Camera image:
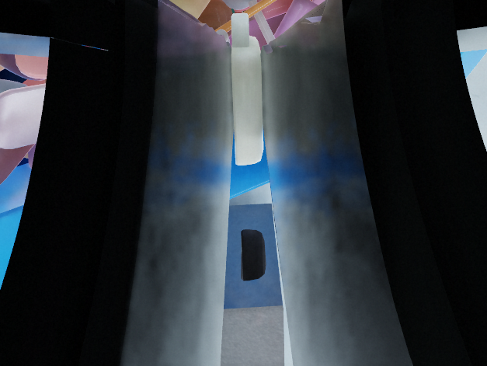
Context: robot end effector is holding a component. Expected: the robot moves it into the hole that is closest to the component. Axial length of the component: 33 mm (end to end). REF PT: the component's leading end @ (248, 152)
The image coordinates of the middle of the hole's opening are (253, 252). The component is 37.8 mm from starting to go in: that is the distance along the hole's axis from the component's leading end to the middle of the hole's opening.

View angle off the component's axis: 52 degrees
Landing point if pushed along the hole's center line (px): (254, 288)
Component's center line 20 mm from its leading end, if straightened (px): (245, 69)
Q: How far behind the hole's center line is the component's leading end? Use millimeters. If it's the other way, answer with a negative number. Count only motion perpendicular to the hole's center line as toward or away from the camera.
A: -9.7
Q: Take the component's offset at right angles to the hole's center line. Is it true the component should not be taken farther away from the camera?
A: No
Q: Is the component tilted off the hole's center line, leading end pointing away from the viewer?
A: Yes
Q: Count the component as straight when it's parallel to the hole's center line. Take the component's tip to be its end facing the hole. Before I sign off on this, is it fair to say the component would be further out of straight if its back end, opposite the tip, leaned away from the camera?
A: No
